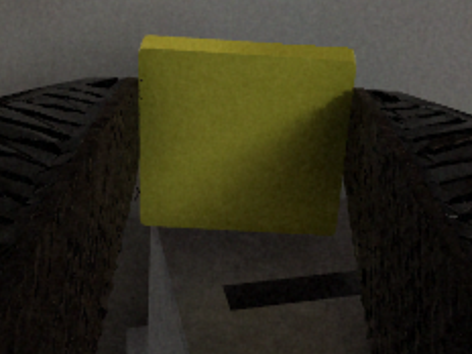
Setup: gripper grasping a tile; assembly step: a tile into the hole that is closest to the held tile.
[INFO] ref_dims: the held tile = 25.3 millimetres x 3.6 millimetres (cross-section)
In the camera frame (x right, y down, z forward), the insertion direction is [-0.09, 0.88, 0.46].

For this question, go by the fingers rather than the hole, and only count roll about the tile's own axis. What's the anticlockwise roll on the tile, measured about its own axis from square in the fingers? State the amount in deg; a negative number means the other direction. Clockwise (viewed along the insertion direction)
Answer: -1

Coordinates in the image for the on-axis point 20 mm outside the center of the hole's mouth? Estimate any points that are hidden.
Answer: (342, 158)

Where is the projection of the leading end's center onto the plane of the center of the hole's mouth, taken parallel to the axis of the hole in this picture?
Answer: (235, 267)

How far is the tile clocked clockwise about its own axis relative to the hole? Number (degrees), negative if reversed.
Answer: 16

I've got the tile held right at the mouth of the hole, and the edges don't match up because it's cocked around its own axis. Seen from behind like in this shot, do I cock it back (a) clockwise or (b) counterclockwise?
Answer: b

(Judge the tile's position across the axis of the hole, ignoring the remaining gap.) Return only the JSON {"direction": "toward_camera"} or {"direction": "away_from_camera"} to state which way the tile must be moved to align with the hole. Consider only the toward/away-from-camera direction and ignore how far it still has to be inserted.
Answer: {"direction": "toward_camera"}

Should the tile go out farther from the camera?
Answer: No

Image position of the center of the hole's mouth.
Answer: (323, 286)

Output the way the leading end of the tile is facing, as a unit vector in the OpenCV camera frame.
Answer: [-0.07, 0.88, 0.48]

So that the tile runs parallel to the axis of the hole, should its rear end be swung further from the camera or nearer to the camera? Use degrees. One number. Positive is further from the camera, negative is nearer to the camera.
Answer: 1

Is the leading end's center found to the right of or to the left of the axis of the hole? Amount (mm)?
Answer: left, 12.1 mm

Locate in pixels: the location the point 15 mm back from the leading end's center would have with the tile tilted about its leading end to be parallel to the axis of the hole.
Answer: (247, 122)

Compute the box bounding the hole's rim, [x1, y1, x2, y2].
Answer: [222, 264, 422, 310]

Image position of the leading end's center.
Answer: (238, 222)

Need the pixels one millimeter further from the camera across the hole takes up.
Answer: 4.9
